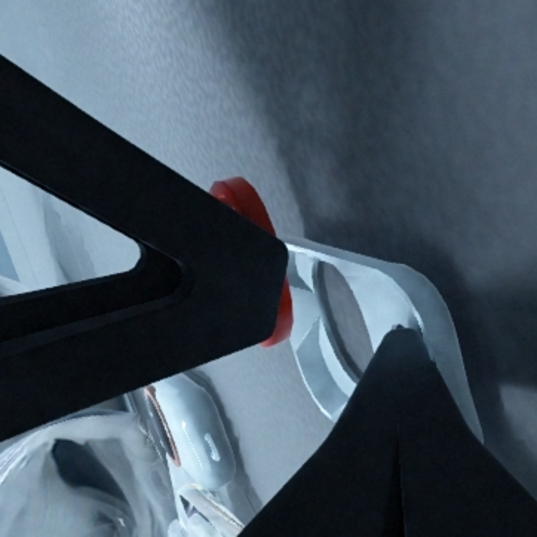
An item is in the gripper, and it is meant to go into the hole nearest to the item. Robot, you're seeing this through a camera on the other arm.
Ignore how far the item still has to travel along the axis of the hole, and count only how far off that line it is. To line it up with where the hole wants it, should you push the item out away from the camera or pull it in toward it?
Pull in

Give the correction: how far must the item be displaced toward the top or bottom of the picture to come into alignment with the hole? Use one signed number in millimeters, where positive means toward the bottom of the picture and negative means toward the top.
+21 mm
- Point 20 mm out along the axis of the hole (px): (239, 415)
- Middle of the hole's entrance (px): (353, 354)
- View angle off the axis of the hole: 69°
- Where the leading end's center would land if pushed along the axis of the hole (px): (293, 244)
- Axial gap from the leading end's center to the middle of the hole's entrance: 6 mm
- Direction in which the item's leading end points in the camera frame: [0.81, -0.25, 0.52]

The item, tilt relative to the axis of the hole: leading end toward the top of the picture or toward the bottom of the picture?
Down

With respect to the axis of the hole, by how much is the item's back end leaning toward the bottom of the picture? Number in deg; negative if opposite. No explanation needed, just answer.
-4
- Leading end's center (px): (260, 257)
